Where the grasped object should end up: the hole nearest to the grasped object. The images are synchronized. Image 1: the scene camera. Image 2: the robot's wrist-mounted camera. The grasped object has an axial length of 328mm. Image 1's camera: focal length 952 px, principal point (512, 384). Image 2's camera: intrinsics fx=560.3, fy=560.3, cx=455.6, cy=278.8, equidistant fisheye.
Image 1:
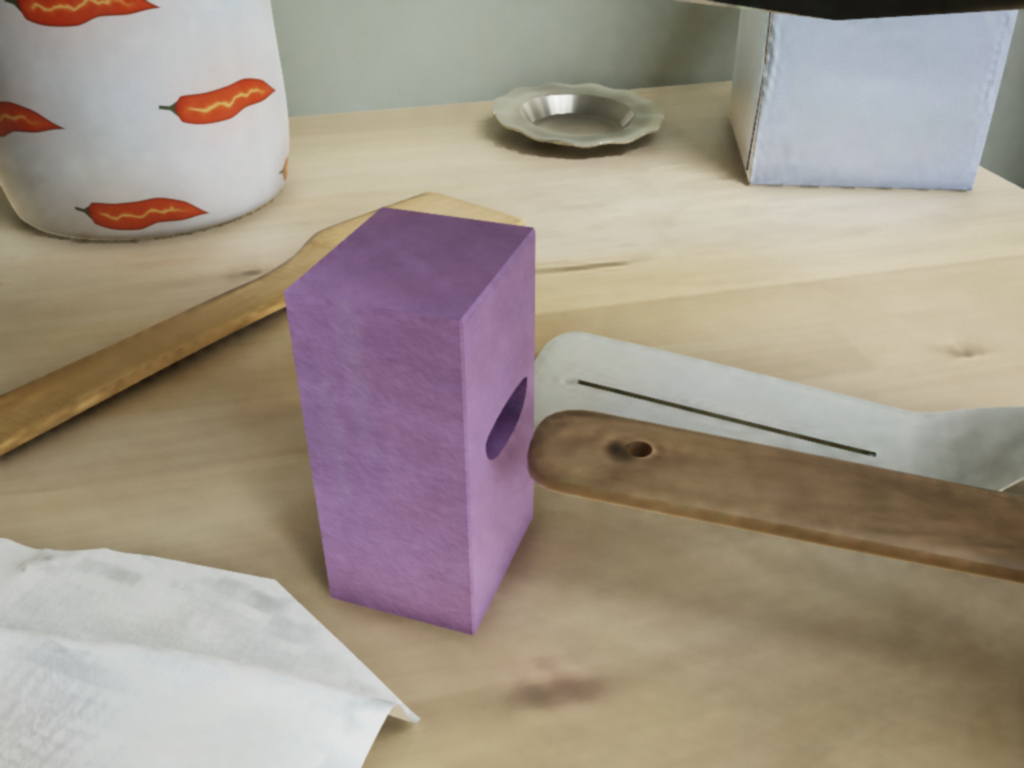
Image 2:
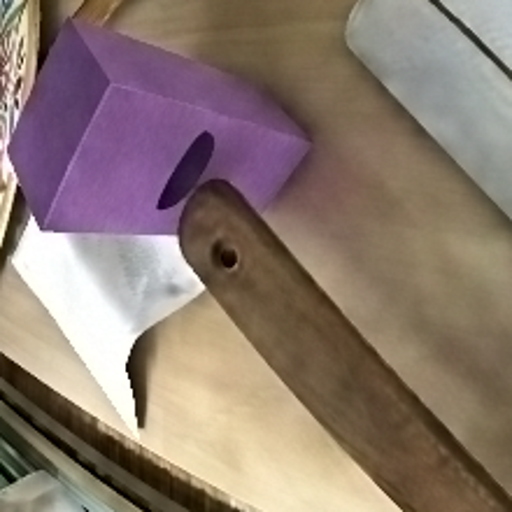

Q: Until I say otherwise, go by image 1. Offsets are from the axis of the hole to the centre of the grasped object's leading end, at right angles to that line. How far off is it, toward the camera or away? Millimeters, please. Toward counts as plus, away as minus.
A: +2.6 mm
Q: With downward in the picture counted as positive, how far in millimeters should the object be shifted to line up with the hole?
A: -4.5 mm
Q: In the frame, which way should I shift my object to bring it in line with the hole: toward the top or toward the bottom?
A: top
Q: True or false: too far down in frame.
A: True
